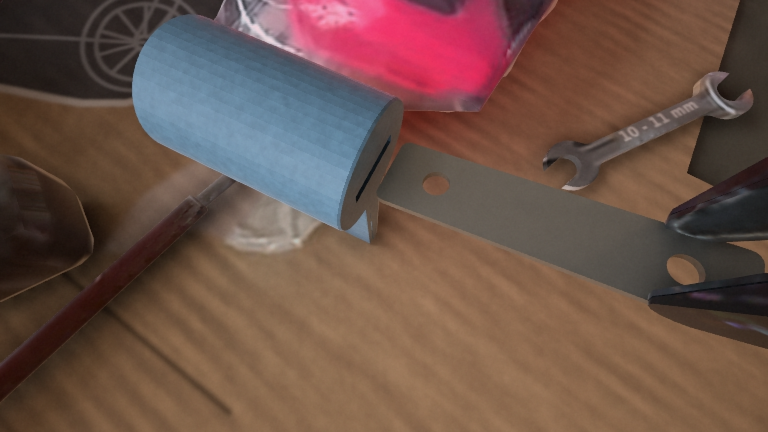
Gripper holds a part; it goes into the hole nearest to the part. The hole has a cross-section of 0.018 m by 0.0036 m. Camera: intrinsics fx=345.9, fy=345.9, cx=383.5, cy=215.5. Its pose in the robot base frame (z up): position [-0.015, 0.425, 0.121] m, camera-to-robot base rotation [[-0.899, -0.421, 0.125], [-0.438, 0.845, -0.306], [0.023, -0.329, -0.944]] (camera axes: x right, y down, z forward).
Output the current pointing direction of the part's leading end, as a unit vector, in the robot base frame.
[0.98, 0.00, -0.18]

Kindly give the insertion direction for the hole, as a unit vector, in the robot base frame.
[1.00, 0.00, 0.00]

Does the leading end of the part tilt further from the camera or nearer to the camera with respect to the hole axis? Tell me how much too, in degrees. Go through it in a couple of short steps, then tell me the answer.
Leading end at (390, 169)
50 mm back along its center line: (638, 255)
If it were straight, that would be at (610, 268)
The difference has a component of 23.6 px nearer to the camera
At about 2.87 px/mm, that's 23.6 / 2.87 = 8.2 mm
Its rear end leans asin(8.2 / 50) = 9° that way, so its leading end points further from the camera
So: 9° further

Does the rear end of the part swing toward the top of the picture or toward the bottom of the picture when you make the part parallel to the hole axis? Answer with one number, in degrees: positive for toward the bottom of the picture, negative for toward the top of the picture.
5

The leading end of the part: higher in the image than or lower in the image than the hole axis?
higher

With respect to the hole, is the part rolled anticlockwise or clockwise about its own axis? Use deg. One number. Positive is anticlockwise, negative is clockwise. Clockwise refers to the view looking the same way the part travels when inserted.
-4

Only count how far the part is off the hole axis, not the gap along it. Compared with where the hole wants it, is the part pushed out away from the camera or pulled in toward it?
Pulled in

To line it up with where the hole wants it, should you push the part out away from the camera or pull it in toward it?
Push out

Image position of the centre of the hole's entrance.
(373, 168)

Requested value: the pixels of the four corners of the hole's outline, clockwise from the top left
(391, 133), (390, 141), (356, 203), (355, 197)

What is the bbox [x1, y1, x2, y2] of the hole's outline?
[355, 133, 391, 203]

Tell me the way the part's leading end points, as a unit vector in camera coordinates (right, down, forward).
[-0.89, -0.35, 0.29]

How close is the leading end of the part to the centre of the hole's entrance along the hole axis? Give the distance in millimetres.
4.0 mm

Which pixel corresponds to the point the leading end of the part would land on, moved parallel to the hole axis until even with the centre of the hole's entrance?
(374, 162)

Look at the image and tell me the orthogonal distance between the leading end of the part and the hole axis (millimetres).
2.7
